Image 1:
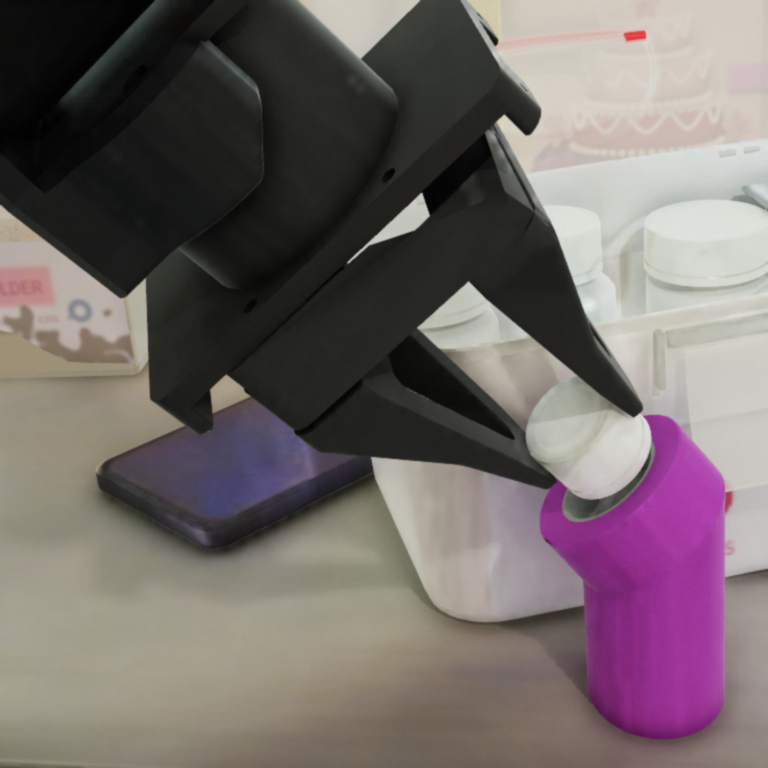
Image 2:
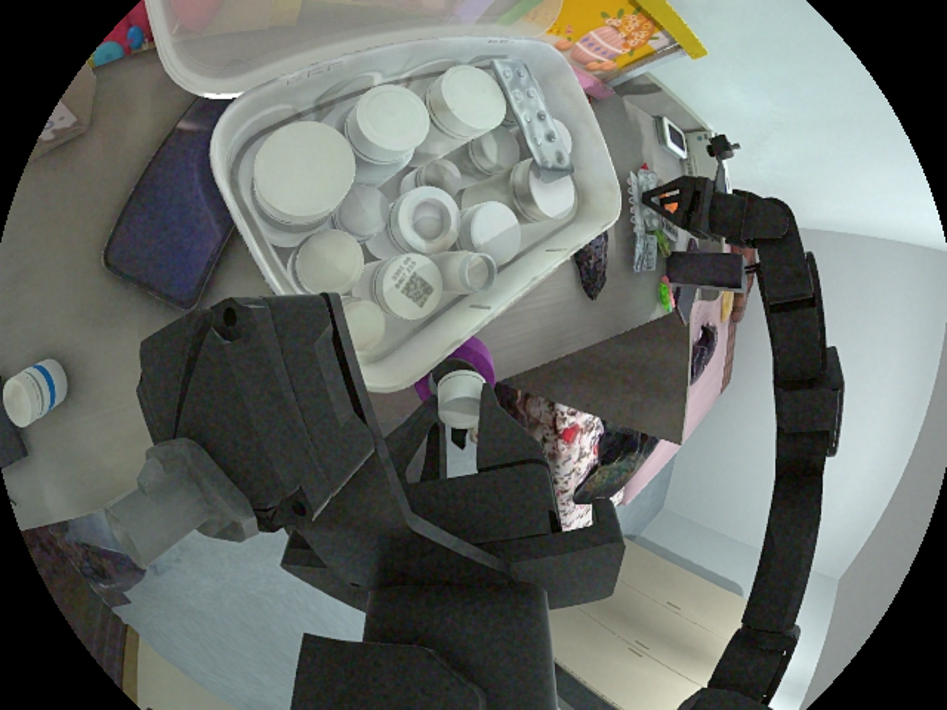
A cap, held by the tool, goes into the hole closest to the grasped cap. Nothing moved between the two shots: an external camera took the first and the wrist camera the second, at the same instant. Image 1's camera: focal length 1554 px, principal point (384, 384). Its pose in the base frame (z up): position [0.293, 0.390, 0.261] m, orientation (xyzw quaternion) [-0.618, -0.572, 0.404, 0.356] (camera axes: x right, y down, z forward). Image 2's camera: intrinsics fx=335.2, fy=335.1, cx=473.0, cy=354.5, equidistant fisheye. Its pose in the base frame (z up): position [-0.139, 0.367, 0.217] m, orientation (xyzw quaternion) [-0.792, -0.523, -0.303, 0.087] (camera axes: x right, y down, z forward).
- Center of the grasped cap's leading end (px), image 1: (606, 453)
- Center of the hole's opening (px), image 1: (607, 478)
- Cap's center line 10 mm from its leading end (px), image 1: (584, 434)
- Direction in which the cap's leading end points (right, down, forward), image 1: [0.63, 0.51, 0.58]
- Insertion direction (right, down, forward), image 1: [0.65, 0.68, 0.33]
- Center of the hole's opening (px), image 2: (454, 382)
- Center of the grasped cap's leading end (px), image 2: (462, 388)
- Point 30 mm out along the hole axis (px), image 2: (451, 412)
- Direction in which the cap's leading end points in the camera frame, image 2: [-0.07, -0.65, 0.76]
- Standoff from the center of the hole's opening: 6.5 mm
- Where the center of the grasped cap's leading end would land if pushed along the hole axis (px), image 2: (462, 382)
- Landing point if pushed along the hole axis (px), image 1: (622, 470)
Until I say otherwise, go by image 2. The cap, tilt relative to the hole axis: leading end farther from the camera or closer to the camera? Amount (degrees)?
17° closer
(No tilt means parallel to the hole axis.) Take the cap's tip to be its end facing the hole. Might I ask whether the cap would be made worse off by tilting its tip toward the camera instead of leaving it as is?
Yes
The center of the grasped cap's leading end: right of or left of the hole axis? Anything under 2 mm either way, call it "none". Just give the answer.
Right
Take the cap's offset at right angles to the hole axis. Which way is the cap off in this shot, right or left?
It's off to the right.
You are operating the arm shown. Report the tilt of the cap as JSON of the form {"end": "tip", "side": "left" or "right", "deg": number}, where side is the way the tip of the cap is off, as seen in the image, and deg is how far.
{"end": "tip", "side": "left", "deg": 5}
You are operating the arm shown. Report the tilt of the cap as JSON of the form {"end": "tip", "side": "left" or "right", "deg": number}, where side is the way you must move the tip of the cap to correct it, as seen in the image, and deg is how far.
{"end": "tip", "side": "right", "deg": 5}
